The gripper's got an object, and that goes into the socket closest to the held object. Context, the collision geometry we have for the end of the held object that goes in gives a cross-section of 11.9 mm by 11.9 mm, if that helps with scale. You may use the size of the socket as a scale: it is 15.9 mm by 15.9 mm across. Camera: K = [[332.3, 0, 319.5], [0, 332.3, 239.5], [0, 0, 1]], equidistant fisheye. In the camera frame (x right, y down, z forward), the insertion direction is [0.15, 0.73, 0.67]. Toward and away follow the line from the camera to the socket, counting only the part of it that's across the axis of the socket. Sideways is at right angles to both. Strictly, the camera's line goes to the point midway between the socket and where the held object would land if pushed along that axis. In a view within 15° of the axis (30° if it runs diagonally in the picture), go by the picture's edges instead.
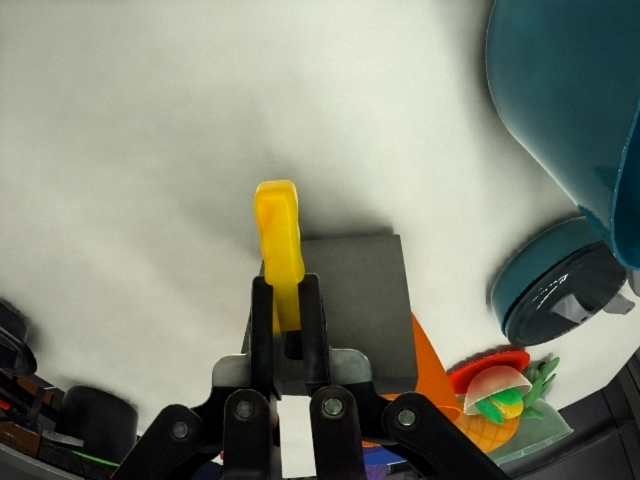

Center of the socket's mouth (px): x=305, y=341
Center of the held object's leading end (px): x=291, y=322
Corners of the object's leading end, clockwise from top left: x=277, y=313, x=305, y=311, x=306, y=332, x=276, y=333
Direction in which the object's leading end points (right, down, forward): [0.04, 0.87, 0.50]
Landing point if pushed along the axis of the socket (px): x=297, y=337
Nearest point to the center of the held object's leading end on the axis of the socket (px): x=299, y=326
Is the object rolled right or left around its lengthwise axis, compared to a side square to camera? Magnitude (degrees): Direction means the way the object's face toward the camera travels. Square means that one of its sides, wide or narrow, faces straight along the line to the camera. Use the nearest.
Left, 6°
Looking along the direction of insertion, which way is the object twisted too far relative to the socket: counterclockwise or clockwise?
counterclockwise
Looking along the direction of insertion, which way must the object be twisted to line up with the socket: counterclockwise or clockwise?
clockwise
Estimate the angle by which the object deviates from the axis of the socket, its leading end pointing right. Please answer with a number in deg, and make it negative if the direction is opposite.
-10
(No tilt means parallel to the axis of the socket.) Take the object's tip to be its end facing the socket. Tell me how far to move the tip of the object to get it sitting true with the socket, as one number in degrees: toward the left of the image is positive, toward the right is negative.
-10°
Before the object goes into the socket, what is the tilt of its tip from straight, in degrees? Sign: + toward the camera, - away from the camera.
+10°
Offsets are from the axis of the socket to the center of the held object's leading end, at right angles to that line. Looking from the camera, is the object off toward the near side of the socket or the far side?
Far side
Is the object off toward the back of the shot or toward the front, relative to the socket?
Toward the back
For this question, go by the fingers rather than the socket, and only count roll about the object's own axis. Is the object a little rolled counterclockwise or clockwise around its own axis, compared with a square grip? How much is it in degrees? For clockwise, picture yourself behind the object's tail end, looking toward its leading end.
Clockwise, 1°
